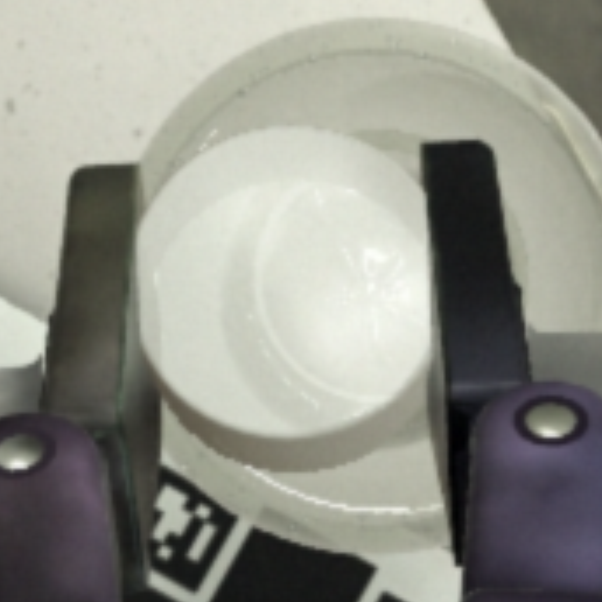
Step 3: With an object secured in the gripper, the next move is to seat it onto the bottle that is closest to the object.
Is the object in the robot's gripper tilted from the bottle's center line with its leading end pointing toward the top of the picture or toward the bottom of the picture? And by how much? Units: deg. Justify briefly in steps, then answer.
Leading end at (294, 323)
10 mm back along its center line: (291, 298)
If it were straight, that would be at (291, 324)
The difference has a component of 25.7 px toward the top of the picture
At about 10.7 px/mm, that's 25.7 / 10.7 = 2.4 mm
Its back end leans asin(2.4 / 10) = 14° that way, so its leading end points toward the bottom of the picture
So: 14 deg down
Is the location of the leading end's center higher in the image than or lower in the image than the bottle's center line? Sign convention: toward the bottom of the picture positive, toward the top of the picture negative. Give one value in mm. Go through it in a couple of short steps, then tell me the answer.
Leading end at (294, 323), bottle at (378, 279)
Gap along the axis ≈ 24.0 mm
Pushed straight on, it lands at (301, 322)
Its miss has a component of 43.4 px toward the bottom of the picture
Scale that way ≈ 9.13 px/mm
Offset = 43.4 / 9.13 = 4.8 mm
So: 4.8
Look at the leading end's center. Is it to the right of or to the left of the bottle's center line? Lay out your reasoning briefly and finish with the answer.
Leading end at (294, 323), bottle at (378, 279)
Gap along the axis ≈ 24.0 mm
Pushed straight on, it lands at (301, 322)
Its miss has a component of 76.9 px left
Scale that way ≈ 9.13 px/mm
Offset = 76.9 / 9.13 = 8.4 mm
So: left
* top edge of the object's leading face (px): (296, 179)
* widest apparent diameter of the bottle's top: 304 px
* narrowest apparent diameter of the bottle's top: 300 px
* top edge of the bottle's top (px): (378, 127)
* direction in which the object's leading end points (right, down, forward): [0.02, 0.26, 0.97]
